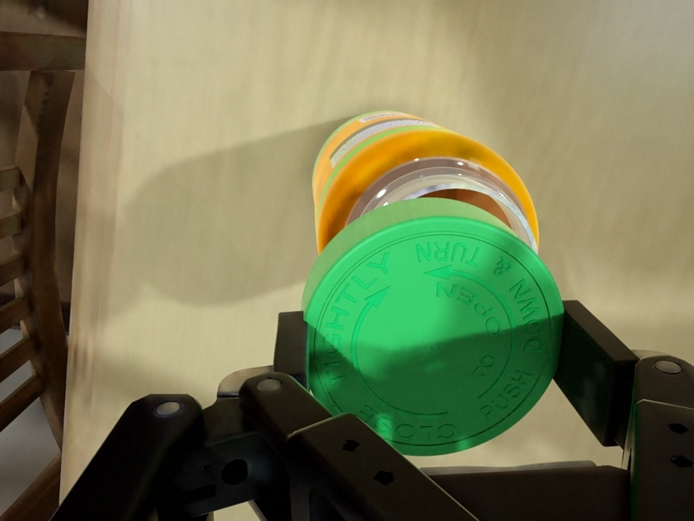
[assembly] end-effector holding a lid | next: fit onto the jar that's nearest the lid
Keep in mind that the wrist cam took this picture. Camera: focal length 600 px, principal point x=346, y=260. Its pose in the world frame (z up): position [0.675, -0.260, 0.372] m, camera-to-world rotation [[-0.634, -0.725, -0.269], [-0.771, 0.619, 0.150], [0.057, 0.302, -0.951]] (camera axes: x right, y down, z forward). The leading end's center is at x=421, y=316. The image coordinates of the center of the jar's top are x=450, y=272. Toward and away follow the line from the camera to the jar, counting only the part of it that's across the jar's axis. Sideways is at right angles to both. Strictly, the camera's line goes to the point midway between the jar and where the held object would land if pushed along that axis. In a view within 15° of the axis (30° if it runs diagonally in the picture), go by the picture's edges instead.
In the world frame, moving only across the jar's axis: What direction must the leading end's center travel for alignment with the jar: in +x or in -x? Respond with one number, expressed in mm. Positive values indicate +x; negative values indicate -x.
-9.0

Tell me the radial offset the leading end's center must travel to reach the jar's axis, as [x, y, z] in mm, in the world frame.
[-9.0, -13.1, 0.0]

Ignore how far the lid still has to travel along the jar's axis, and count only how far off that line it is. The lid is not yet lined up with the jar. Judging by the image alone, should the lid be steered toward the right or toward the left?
Toward the right

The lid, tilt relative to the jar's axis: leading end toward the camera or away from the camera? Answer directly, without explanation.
toward

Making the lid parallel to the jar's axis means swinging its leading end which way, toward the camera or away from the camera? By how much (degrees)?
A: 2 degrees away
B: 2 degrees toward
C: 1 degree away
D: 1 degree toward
A

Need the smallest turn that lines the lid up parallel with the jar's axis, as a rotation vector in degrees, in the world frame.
[1, 2, 0]

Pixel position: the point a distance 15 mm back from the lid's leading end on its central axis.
x=431, y=339

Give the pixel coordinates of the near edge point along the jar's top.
x=408, y=195

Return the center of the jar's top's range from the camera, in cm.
20.9 cm

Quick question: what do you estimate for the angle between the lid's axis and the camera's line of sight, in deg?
27 degrees

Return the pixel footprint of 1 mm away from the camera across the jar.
2.7

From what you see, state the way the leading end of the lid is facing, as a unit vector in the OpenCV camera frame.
[-0.06, -0.33, 0.94]

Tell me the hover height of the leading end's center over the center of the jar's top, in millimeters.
33.7 mm

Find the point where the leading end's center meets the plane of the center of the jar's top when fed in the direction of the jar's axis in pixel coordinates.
x=404, y=277

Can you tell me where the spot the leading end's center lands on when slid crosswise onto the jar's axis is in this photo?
x=476, y=310

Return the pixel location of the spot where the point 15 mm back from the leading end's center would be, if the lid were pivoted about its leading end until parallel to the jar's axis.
x=431, y=338
